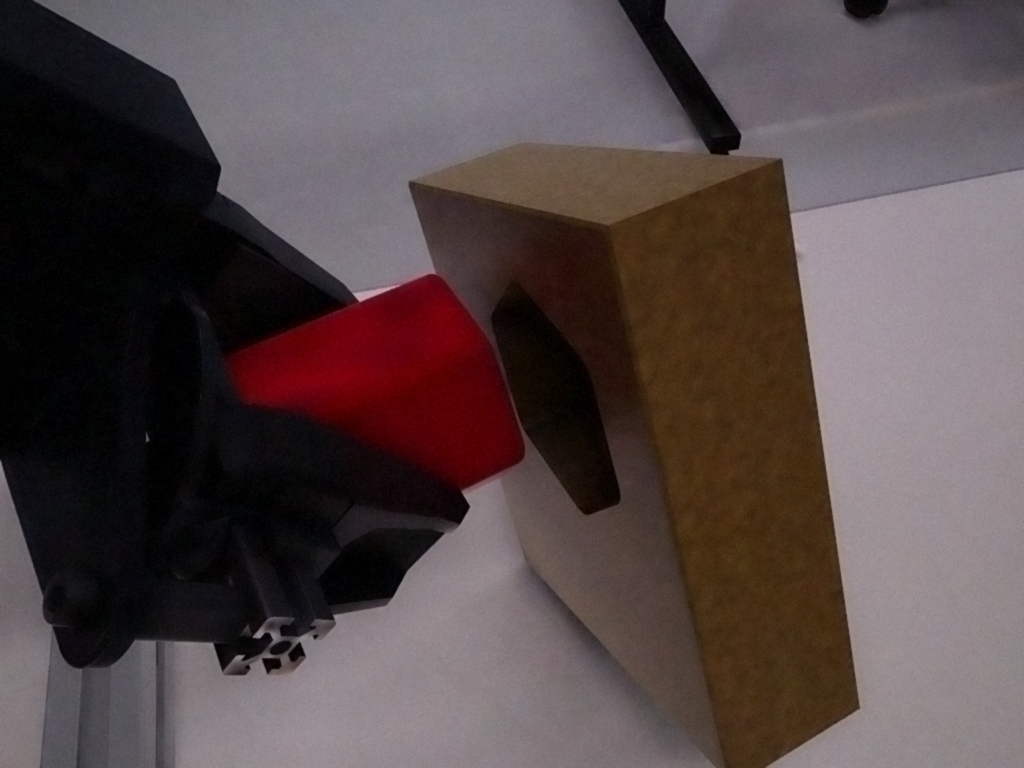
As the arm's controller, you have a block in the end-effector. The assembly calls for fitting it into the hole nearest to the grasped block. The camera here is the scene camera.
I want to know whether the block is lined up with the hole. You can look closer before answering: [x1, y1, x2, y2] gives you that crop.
[300, 140, 750, 590]
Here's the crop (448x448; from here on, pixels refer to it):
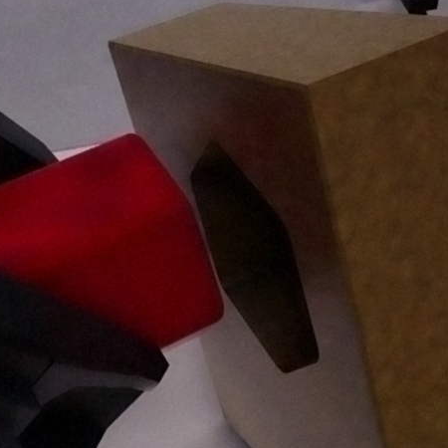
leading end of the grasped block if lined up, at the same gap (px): (217, 275)
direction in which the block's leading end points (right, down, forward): [0.88, -0.40, 0.26]
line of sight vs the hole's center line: 72 degrees

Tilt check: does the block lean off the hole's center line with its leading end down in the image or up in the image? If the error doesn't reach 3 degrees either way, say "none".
none
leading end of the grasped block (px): (175, 233)
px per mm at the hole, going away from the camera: 1.8
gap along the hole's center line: 7 mm

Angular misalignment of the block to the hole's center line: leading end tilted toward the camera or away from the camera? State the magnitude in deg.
toward, 1 degree
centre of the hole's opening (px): (249, 261)
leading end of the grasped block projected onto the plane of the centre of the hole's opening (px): (205, 220)
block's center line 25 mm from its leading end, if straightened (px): (54, 283)

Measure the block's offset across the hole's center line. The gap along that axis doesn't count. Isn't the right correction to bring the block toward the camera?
Yes

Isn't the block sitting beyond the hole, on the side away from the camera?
Yes
